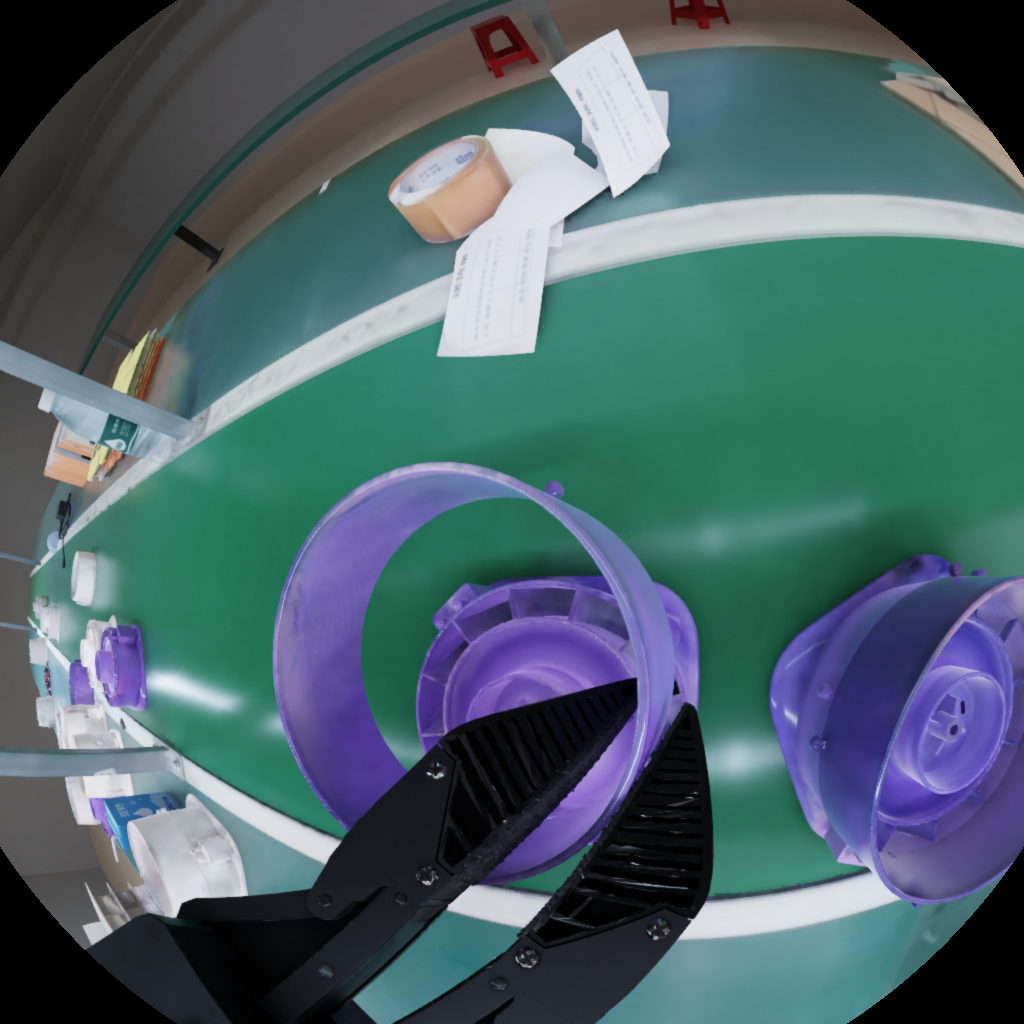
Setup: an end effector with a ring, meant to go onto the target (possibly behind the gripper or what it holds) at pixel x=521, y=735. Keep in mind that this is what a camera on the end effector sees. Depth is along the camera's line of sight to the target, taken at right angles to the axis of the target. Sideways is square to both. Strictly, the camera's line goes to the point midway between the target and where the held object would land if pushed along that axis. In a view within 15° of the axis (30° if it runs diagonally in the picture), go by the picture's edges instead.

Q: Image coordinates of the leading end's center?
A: [490, 666]

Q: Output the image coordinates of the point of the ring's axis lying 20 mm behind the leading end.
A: [463, 673]

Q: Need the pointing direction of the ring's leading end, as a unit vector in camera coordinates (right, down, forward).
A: [0.38, 0.21, 0.90]

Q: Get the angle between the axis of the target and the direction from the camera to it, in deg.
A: 27°

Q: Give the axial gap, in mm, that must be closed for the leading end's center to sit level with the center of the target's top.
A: 16.3 mm

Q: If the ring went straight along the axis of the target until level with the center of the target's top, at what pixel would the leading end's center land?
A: [508, 661]

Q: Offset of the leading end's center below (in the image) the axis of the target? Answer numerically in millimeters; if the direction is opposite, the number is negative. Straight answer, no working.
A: -28.8

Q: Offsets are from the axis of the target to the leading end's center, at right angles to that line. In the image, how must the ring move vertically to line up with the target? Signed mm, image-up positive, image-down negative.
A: -28.8 mm

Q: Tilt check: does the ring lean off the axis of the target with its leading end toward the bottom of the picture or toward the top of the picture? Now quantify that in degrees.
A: Up, 1°
